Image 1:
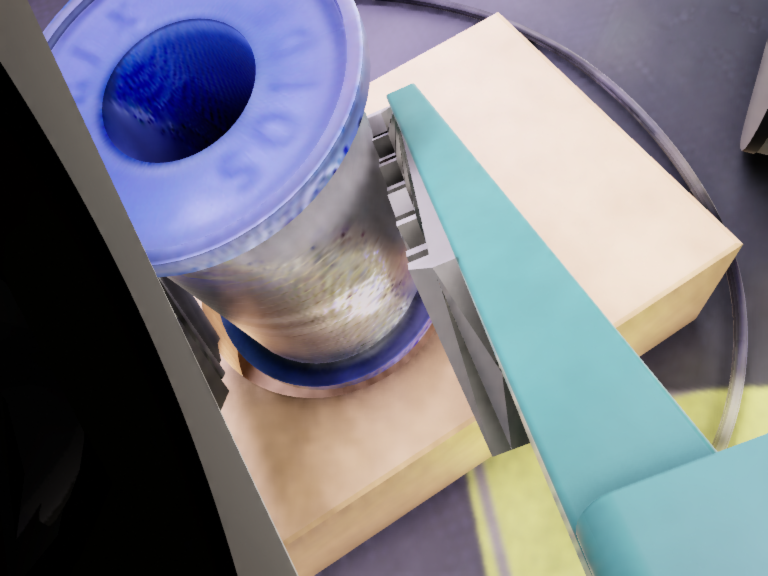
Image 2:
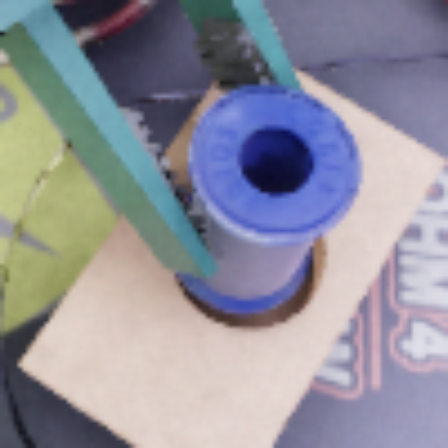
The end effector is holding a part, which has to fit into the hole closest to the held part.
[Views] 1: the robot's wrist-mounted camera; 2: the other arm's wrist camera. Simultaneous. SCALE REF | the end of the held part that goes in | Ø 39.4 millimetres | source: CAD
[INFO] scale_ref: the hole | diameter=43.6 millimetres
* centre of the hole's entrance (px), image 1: (324, 277)
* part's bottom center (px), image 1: (332, 273)
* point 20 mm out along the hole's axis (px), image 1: (301, 213)
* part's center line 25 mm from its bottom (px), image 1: (275, 204)
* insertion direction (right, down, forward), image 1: [0.10, 0.46, 0.88]
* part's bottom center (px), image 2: (240, 245)
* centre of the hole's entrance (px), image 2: (248, 251)
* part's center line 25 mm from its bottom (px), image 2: (256, 209)
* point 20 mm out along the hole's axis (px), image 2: (254, 235)
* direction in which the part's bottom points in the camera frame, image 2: [-0.09, 0.41, 0.91]
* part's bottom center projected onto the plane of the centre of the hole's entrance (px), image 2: (238, 248)
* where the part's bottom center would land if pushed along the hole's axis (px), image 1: (336, 285)
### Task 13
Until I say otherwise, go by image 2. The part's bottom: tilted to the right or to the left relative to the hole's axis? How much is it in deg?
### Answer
5° left
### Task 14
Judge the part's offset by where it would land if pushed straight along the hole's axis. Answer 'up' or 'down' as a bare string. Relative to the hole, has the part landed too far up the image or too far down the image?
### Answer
up
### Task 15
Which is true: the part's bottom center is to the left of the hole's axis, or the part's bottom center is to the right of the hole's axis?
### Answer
left
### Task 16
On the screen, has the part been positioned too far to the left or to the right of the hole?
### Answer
It has been positioned too far to the left.
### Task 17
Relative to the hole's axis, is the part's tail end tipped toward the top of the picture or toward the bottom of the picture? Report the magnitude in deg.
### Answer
9° up
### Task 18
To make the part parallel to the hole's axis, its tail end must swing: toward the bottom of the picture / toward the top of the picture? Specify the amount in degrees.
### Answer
9° down
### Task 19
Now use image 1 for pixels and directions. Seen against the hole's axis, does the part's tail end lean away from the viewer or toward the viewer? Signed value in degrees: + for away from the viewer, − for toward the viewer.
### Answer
-3
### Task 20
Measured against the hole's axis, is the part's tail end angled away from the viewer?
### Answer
no
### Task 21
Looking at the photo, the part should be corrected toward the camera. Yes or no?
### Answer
No
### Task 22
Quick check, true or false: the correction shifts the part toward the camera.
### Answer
False
